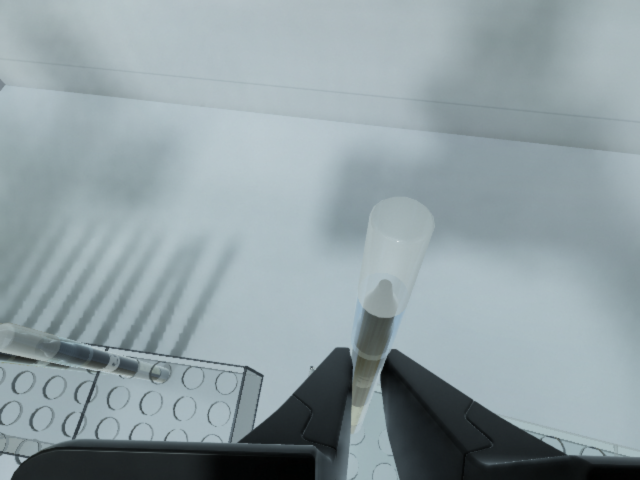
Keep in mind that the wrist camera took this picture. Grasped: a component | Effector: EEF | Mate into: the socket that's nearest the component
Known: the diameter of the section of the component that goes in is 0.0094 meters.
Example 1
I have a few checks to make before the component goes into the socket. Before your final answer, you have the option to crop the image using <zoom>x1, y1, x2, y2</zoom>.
<zoom>310, 380, 410, 480</zoom>
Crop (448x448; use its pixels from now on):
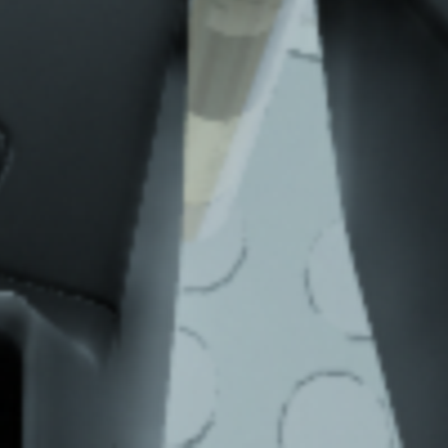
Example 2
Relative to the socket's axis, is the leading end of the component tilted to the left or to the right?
Left
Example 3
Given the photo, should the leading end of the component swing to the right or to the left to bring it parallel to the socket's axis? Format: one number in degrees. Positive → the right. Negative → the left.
4
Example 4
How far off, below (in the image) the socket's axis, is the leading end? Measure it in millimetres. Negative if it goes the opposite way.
-5
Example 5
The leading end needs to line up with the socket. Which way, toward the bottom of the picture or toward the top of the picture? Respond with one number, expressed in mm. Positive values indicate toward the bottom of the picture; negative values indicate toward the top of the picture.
5
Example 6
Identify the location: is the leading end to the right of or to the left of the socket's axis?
Left
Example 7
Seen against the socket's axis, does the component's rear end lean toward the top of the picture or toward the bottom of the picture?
Up
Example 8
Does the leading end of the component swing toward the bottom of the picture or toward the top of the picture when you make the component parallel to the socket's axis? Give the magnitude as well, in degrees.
Up, 12 degrees
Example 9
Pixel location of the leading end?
(183, 187)
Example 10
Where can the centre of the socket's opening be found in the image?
(192, 230)
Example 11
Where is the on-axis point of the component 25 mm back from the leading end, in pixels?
(201, 117)
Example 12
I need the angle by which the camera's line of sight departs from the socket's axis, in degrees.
1 degree
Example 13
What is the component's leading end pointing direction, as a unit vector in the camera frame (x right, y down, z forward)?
[0.01, 0.61, 0.79]
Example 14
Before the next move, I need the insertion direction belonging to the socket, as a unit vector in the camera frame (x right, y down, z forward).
[0.07, 0.43, 0.90]
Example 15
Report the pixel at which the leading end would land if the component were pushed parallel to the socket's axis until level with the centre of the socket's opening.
(182, 185)
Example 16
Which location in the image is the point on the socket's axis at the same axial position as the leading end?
(195, 240)
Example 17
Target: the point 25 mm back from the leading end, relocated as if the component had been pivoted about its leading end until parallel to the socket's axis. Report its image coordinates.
(184, 188)
